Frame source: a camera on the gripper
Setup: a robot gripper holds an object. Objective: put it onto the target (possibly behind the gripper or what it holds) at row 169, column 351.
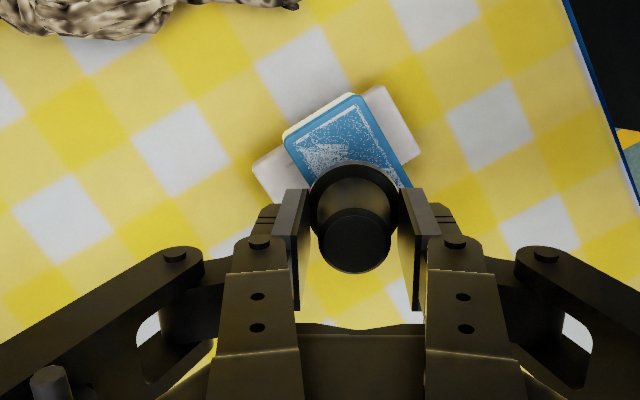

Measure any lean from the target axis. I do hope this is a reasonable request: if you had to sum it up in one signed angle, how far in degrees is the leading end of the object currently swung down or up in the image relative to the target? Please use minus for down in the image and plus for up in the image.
+4°

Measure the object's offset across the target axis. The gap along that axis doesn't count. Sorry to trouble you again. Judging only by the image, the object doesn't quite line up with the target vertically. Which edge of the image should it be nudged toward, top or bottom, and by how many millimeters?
Top, 10.7 mm

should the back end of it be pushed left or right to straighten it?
right

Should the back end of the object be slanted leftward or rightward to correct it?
It should be slanted rightward.

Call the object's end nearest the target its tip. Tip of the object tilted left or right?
Right
